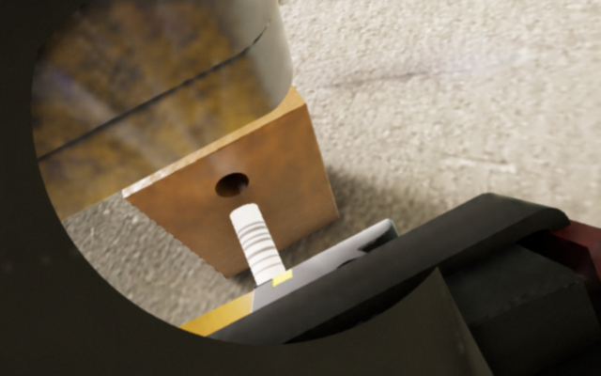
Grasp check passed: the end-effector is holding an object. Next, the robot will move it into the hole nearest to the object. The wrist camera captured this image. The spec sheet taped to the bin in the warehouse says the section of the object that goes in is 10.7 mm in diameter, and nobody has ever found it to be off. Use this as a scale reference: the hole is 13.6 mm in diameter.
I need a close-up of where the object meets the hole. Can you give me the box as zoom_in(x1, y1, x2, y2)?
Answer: zoom_in(150, 120, 310, 280)
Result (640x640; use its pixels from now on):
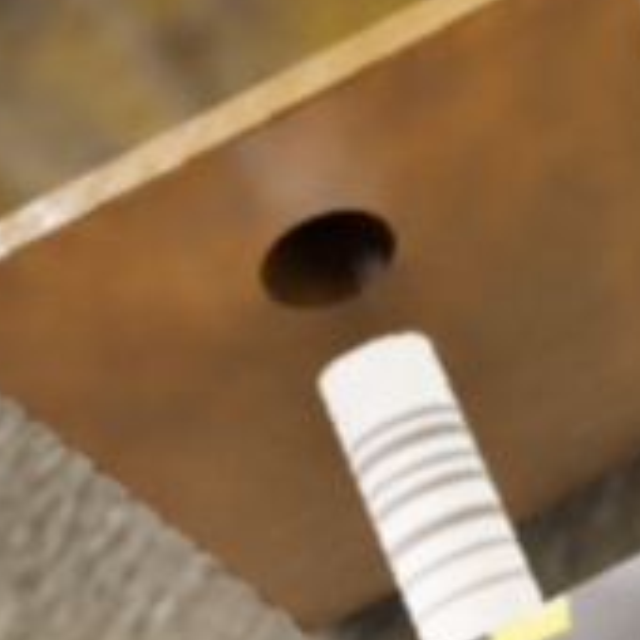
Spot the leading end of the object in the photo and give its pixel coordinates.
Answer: (375, 364)
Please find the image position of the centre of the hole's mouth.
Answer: (329, 261)
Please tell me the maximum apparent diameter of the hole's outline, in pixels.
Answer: 142 px
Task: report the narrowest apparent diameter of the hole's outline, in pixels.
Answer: 90 px
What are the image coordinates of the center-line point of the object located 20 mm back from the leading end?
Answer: (457, 560)
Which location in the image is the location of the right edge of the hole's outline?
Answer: (394, 233)
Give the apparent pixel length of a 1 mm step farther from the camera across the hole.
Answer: 6.6
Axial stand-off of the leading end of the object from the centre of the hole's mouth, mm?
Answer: 13.0 mm
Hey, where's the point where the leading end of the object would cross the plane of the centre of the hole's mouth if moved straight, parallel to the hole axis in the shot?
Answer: (331, 265)
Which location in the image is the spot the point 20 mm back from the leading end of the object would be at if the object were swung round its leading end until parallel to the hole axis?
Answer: (452, 540)
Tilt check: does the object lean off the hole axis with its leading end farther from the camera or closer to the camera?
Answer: closer
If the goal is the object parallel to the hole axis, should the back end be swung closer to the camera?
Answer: yes
